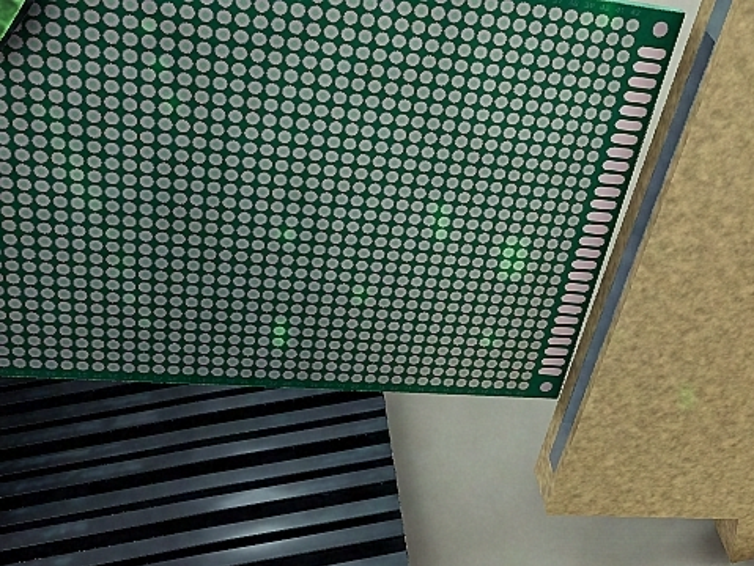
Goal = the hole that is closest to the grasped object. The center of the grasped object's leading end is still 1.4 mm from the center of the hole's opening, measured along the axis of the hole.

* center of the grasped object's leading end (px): (612, 228)
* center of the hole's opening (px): (627, 260)
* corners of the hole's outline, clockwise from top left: (706, 30), (715, 42), (566, 437), (561, 423)
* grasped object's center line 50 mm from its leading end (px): (332, 202)
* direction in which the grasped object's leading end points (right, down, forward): [0.96, 0.04, 0.29]
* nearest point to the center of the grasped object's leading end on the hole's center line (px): (620, 259)
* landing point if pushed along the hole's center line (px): (619, 229)
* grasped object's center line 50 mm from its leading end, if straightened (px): (333, 198)
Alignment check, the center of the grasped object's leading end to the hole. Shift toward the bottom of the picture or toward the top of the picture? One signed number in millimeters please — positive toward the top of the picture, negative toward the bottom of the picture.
-5.3
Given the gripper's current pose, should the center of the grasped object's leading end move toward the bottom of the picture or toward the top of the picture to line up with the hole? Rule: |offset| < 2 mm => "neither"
down
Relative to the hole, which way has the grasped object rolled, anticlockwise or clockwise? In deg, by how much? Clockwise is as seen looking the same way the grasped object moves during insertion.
anticlockwise, 1°
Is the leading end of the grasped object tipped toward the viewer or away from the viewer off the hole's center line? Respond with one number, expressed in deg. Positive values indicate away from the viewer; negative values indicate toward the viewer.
0
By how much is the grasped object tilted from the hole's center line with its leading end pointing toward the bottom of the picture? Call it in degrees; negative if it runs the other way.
-1
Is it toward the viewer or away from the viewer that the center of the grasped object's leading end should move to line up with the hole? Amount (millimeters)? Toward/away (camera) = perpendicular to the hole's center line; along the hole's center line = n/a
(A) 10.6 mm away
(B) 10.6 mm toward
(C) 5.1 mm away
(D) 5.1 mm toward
D
